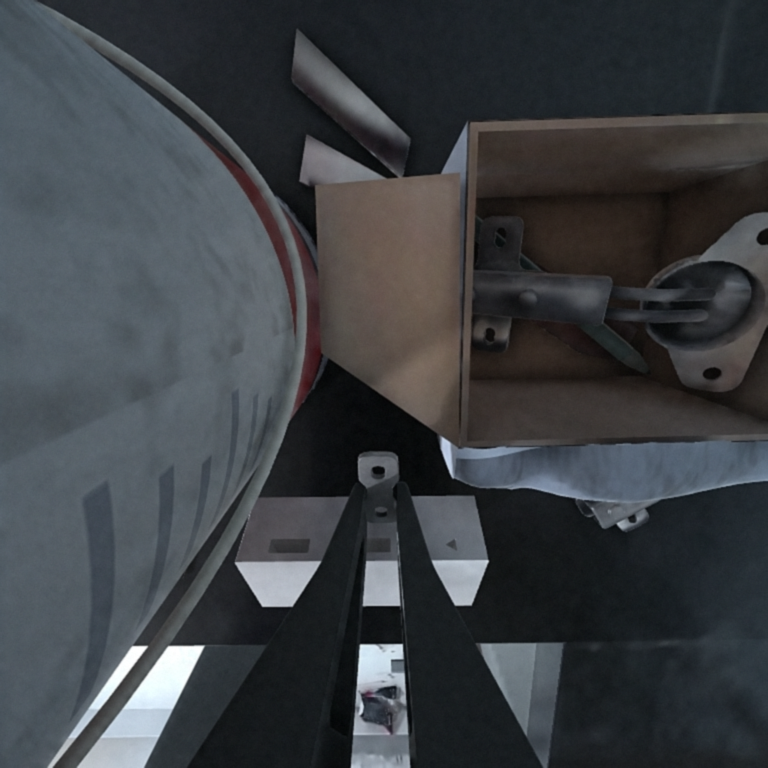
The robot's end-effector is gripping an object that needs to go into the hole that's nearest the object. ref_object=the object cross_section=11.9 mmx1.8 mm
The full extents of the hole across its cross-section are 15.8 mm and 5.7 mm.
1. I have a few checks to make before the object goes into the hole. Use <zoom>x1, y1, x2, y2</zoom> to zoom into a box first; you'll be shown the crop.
<zoom>340, 440, 520, 620</zoom>
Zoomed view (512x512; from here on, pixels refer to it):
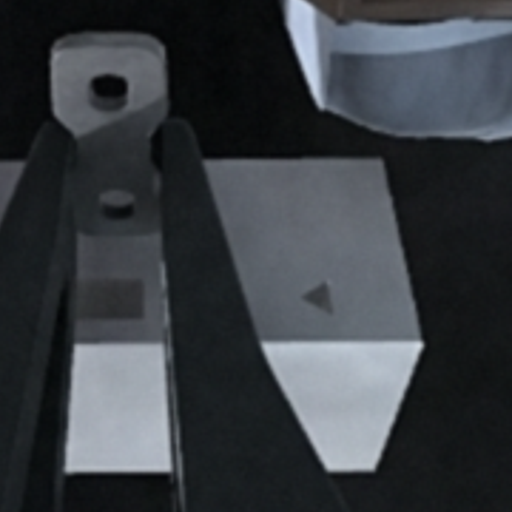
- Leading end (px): (119, 231)
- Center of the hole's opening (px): (87, 299)
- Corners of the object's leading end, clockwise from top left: (77, 224), (161, 224), (161, 238), (76, 238)
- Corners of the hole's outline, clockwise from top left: (32, 280), (144, 279), (144, 319), (29, 320)
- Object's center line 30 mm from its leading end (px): (110, 91)
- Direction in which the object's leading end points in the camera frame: [0.03, 0.74, 0.68]
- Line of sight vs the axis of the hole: 26 degrees
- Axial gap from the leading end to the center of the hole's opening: 0.0232 m
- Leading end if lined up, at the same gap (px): (80, 210)

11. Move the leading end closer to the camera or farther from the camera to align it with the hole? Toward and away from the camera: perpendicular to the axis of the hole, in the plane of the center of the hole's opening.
Farther

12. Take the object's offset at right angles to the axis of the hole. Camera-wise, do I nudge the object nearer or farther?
farther

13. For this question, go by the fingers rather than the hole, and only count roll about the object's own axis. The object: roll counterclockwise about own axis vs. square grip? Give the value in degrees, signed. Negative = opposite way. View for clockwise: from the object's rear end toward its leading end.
0

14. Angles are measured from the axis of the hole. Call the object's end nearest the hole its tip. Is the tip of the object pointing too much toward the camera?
No

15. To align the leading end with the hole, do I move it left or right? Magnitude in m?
Left, 0.0047 m

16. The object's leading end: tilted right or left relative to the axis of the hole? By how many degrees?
Right, 1 degree
